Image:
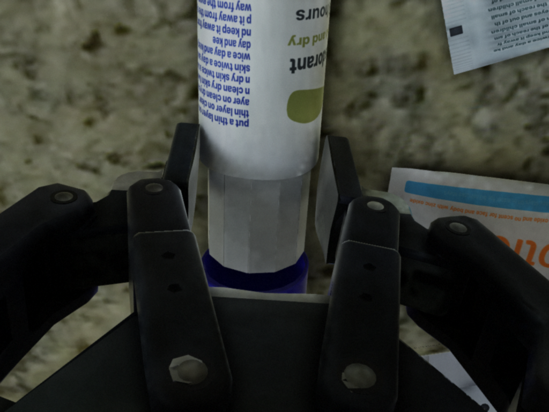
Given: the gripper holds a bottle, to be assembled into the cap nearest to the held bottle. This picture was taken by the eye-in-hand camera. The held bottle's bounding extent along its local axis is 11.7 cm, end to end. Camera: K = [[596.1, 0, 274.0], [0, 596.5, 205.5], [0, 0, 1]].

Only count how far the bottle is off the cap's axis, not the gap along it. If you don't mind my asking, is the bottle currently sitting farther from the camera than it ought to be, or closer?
farther

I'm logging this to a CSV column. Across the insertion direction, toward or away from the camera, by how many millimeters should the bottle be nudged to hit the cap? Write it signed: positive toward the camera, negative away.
2.1
